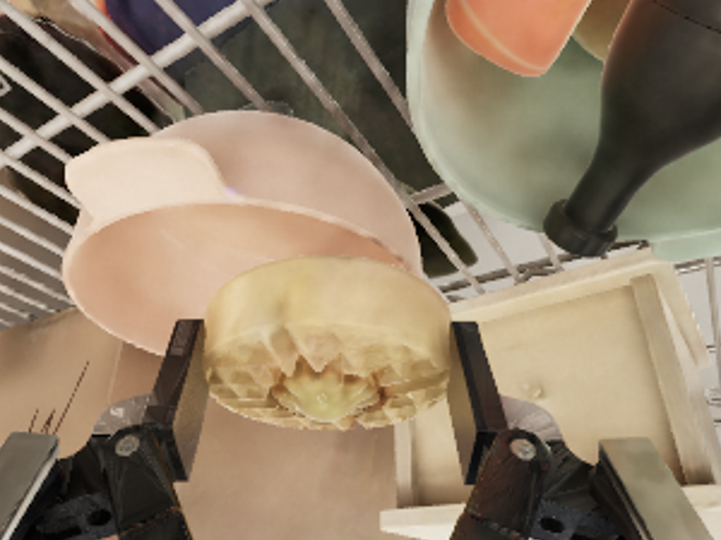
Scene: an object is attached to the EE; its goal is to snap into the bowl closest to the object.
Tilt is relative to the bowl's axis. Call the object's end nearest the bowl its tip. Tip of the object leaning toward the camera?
No
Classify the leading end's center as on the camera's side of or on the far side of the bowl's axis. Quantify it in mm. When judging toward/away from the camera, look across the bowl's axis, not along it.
17.5 mm to the camera's side
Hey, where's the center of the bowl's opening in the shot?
(248, 309)
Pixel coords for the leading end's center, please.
(327, 321)
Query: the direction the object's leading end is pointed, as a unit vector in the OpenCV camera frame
[0.03, -0.83, 0.56]
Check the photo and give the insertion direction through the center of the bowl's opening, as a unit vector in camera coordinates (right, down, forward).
[0.03, -0.87, 0.50]
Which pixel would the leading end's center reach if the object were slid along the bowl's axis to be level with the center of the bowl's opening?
(328, 289)
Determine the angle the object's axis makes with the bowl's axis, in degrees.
4
